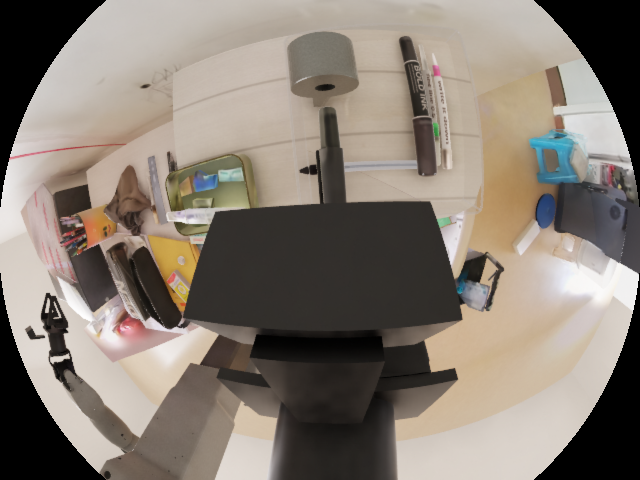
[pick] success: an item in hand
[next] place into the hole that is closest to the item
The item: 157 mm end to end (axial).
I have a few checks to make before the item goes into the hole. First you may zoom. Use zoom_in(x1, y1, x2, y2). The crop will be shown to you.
zoom_in(250, 70, 370, 190)
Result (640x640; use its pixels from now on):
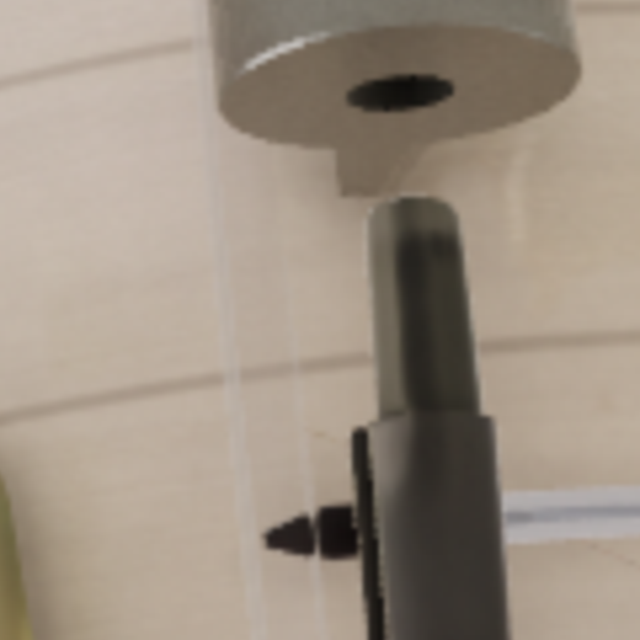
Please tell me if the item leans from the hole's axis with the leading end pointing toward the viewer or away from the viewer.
away
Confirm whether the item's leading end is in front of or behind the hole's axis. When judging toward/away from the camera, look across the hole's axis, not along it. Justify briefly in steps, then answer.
Leading end at (409, 204), hole at (400, 93)
Gap along the axis ≈ 14.3 mm
Pushed straight in, it lands at (398, 111)
Its miss has a component of 17.1 px away from the viewer
Scale that way ≈ 2.42 px/mm
Offset = 17.1 / 2.42 = 7.1 mm
=> behind
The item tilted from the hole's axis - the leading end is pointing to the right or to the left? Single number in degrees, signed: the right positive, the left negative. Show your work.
Leading end at (409, 204)
50 mm back along its center line: (441, 555)
If it were straight, that would be at (447, 556)
The difference has a component of 5.5 px to the left
At about 7.45 px/mm, that's 5.5 / 7.45 = 0.7 mm
Its rear end leans asin(0.7 / 50) = 1° that way, so its leading end points to the right
=> 1
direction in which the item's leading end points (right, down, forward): [-0.08, -0.97, -0.21]
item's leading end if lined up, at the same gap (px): (411, 190)
